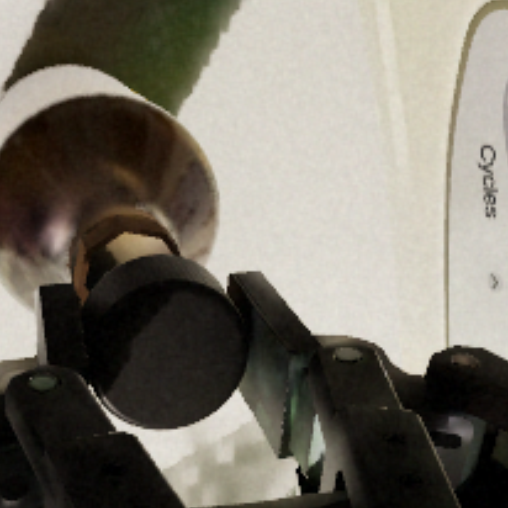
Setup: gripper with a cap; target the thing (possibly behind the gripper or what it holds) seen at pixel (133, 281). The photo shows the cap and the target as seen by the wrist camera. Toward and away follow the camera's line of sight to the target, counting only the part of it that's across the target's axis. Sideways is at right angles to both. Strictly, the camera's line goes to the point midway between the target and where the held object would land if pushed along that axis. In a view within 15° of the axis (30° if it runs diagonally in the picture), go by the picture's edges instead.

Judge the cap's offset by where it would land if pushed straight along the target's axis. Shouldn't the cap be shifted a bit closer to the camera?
Yes

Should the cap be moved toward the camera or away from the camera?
toward the camera

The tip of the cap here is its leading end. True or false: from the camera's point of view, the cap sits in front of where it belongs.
False
